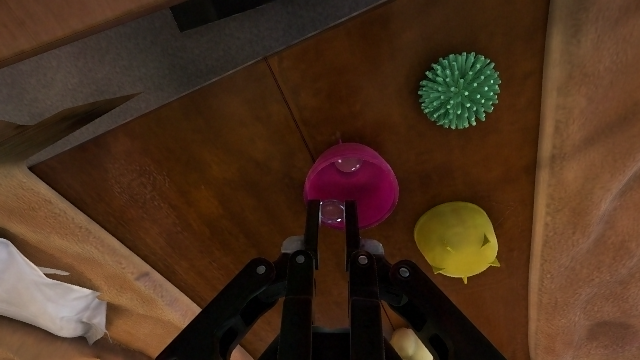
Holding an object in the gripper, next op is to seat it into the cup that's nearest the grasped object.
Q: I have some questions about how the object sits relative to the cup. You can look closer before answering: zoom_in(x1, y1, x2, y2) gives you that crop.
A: zoom_in(250, 110, 440, 300)
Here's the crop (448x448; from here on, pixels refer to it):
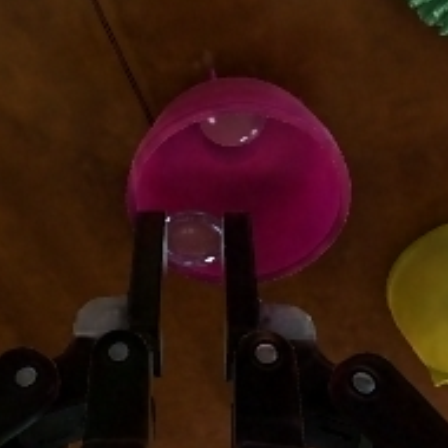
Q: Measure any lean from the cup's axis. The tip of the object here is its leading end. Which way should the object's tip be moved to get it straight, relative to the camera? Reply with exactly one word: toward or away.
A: away
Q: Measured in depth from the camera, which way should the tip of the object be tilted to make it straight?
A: Away from the camera
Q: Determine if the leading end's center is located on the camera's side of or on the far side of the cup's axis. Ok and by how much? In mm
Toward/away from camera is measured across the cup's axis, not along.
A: far side, 7 mm
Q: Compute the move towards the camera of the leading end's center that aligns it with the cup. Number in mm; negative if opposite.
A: +7
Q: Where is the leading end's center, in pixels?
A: [192, 231]
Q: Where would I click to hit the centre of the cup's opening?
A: [237, 205]
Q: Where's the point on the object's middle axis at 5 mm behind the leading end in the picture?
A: [192, 244]
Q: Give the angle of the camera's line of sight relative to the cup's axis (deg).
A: 37°
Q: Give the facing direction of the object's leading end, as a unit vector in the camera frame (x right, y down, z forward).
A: [0.03, -0.62, 0.78]
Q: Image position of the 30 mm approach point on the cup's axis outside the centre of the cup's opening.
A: [244, 285]
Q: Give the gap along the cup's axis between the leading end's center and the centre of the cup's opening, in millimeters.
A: 2 mm
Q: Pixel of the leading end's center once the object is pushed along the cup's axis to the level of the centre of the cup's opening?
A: [192, 226]
